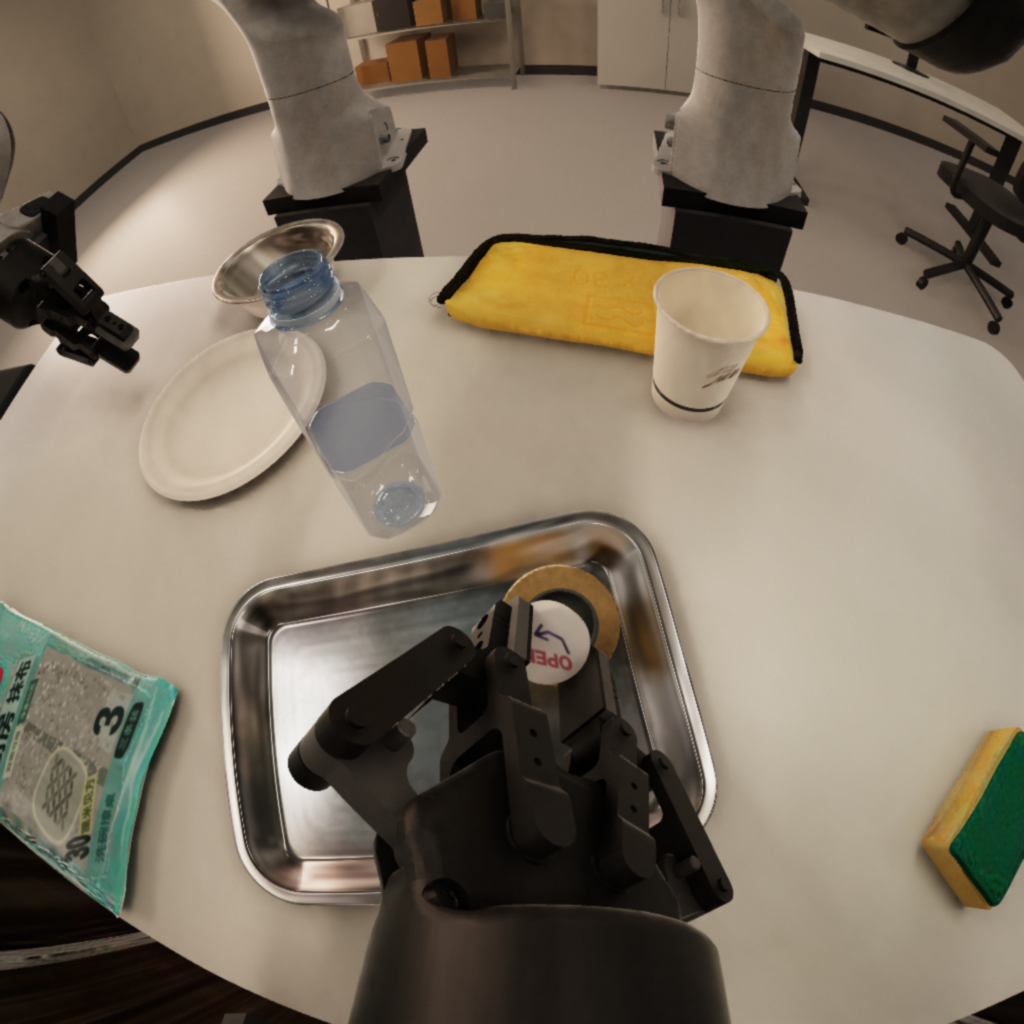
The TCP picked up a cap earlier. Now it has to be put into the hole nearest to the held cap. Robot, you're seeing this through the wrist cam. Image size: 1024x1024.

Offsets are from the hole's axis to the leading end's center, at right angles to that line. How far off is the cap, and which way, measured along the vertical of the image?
1 mm toward the top
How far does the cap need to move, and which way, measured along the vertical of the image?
1 mm toward the bottom
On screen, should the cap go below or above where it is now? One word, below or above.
below
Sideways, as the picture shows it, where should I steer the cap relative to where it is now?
Further right
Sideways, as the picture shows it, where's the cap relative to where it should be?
Too far left
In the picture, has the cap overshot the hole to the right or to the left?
It has overshot to the left.
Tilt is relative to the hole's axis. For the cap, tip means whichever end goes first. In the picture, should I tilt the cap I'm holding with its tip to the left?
No
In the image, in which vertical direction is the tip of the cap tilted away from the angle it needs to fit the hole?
Up
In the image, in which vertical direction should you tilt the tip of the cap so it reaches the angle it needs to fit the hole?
Down
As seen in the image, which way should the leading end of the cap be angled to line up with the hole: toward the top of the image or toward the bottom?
bottom
